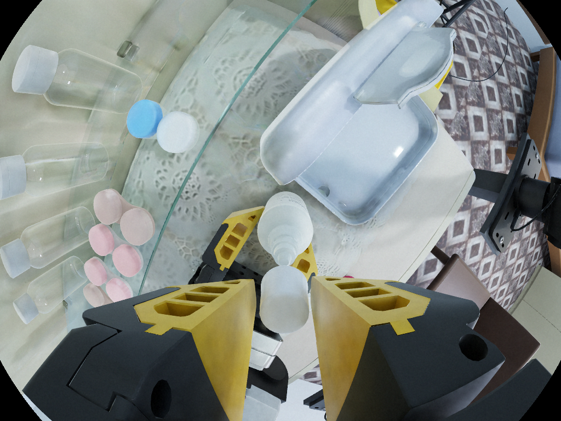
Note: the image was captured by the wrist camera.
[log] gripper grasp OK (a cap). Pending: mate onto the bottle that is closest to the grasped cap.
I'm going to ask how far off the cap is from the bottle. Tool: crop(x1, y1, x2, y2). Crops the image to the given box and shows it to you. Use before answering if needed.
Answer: crop(230, 240, 330, 340)
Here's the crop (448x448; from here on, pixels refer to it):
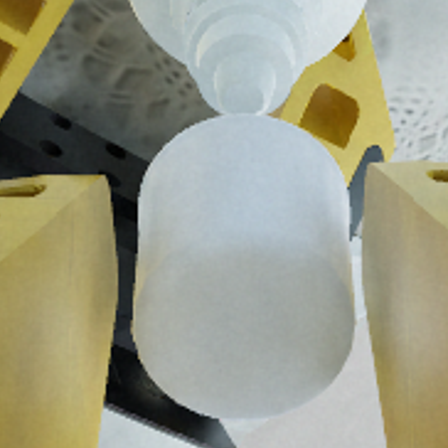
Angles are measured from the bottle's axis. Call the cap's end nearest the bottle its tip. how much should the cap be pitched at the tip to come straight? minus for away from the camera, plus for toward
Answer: +13°
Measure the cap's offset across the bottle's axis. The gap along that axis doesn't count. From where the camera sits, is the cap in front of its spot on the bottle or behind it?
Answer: behind
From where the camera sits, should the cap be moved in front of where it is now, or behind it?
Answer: in front
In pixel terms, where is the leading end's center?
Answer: (243, 212)
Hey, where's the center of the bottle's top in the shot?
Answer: (244, 100)
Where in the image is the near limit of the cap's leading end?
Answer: (244, 112)
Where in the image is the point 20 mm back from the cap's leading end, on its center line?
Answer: (243, 287)
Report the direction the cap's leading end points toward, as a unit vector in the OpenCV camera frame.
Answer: [0.02, -0.04, 1.00]
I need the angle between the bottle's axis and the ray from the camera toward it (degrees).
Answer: 28
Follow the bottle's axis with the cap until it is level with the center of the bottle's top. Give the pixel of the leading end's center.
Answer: (244, 150)
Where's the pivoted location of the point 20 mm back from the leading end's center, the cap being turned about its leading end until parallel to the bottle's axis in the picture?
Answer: (243, 322)
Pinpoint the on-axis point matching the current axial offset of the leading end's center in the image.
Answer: (244, 158)
